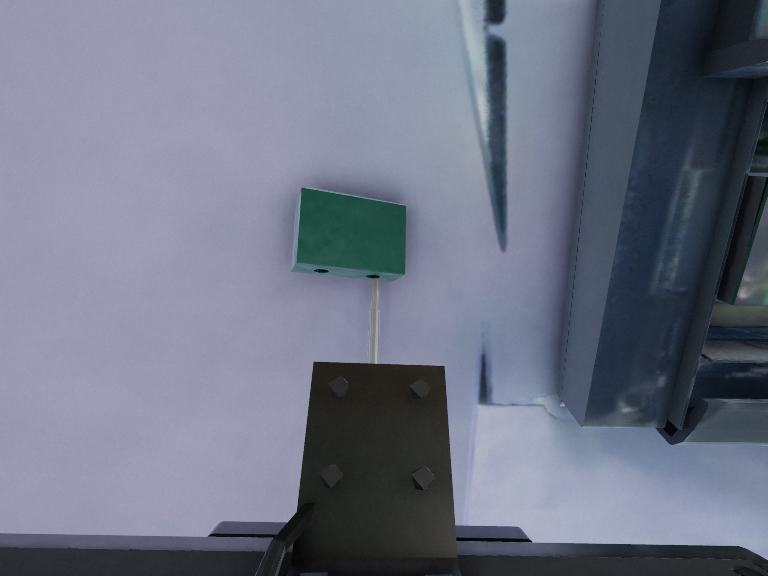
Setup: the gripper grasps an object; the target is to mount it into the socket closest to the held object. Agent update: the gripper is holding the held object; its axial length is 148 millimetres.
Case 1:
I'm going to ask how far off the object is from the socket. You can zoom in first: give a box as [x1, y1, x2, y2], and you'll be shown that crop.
[340, 240, 440, 340]
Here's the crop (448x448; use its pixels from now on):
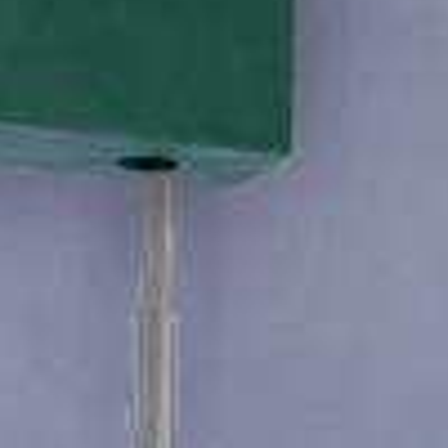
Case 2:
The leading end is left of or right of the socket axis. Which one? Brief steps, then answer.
Leading end at [159, 177], socket at [147, 163]
Gap along the axis ≈ 1.0 mm
Pushed straight in, it lands at [160, 168]
Its miss has a component of 12.5 px right
Scale that way ≈ 9.62 px/mm
Offset = 12.5 / 9.62 = 1.3 mm
Final answer: Right
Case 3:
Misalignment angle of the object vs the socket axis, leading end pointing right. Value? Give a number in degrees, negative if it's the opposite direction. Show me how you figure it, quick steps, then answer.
Leading end at [159, 177]
20 mm back along its center line: [153, 357]
If it were straight, that would be at [154, 368]
The difference has a component of 1.2 px left
At about 9.9 px/mm, that's 1.2 / 9.9 = 0.1 mm
Its rear end leans asin(0.1 / 20) = 0° that way
Final answer: 0
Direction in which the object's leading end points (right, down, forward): [0.02, -0.91, 0.42]
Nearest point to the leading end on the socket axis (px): [147, 172]
